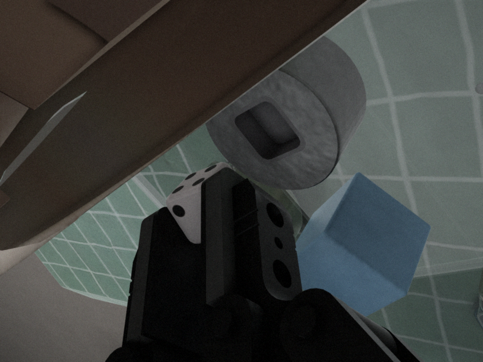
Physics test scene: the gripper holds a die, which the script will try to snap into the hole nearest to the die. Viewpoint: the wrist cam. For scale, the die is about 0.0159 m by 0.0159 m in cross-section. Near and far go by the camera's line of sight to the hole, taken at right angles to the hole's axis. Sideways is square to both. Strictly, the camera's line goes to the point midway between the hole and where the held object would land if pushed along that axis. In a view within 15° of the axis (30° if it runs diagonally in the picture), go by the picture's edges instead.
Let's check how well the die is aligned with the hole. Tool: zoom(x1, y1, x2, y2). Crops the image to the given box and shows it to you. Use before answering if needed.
zoom(120, 60, 310, 250)
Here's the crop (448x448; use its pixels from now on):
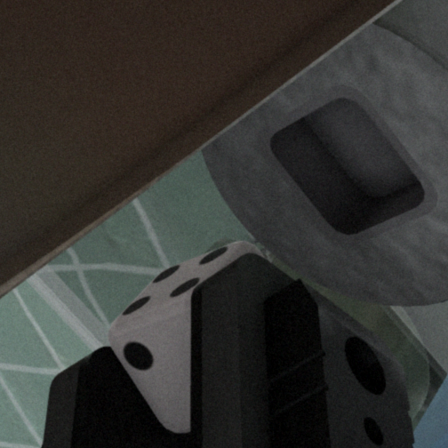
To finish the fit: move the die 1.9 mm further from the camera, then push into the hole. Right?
Not yet. Tilt the die's rear end 13° further from the camera, pivoting on its leading end. Twist it 7° anticlockwise, as seen from its rear end. Then make that move, and push it straight in.
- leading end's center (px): (238, 302)
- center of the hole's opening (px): (345, 169)
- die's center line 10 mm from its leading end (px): (202, 346)
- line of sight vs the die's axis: 40°
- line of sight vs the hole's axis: 45°
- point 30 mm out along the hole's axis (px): (236, 305)
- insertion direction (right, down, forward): [0.48, -0.62, 0.63]
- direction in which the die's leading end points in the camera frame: [0.38, -0.49, 0.79]
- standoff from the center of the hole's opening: 30.9 mm
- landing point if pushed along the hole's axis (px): (351, 161)
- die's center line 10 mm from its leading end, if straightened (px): (195, 356)
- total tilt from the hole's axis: 13°
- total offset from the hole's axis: 1.9 mm
